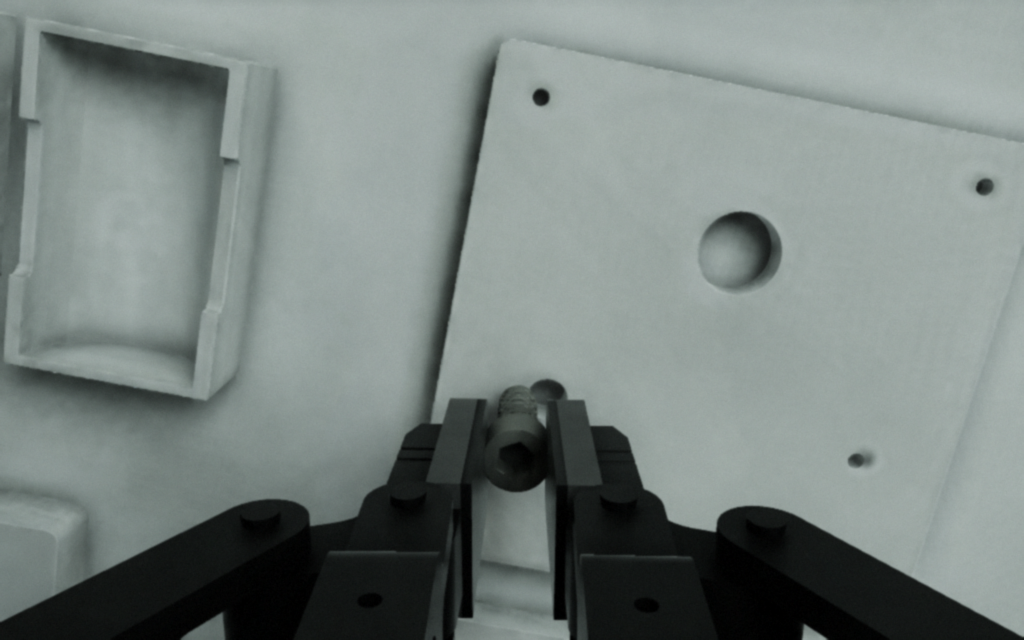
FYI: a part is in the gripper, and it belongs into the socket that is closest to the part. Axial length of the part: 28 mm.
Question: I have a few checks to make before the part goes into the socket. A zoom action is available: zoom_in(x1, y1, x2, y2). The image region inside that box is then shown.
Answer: zoom_in(420, 320, 600, 500)
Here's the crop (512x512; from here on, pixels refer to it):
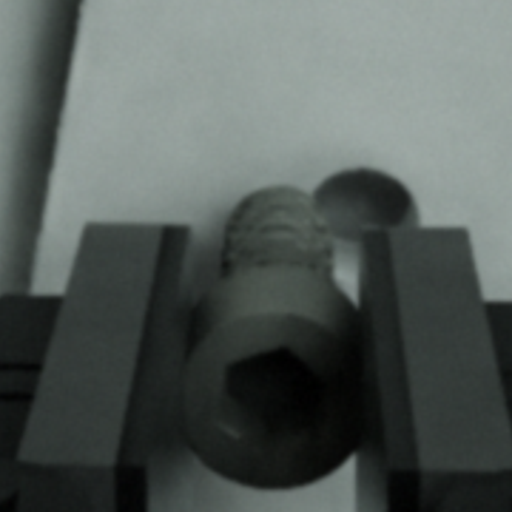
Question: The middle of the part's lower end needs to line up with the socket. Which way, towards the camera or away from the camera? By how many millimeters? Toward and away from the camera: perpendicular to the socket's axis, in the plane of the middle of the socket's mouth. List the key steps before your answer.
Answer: Leading end at [279, 236], socket at [360, 226]
Gap along the axis ≈ 3.2 mm
Pushed straight in, it lands at [279, 222]
Its miss has a component of 7.2 px towards the camera
Scale that way ≈ 12.85 px/mm
Offset = 7.2 / 12.85 = 0.6 mm
Final answer: Away, 0.6 mm
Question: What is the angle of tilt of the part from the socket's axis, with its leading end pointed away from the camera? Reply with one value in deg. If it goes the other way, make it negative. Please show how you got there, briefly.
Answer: If it were straight, the part would be seen about 19° from end-on
It's seen about 22° from end-on
Its tail end leans 22 - 19 = 3° away from the camera, so its leading end points towards the camera
Final answer: -3
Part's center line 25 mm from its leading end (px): [274, 383]
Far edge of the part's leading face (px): [282, 287]
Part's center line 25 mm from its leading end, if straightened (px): [279, 364]
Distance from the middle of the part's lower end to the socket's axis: 6.0 mm
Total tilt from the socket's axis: 3°
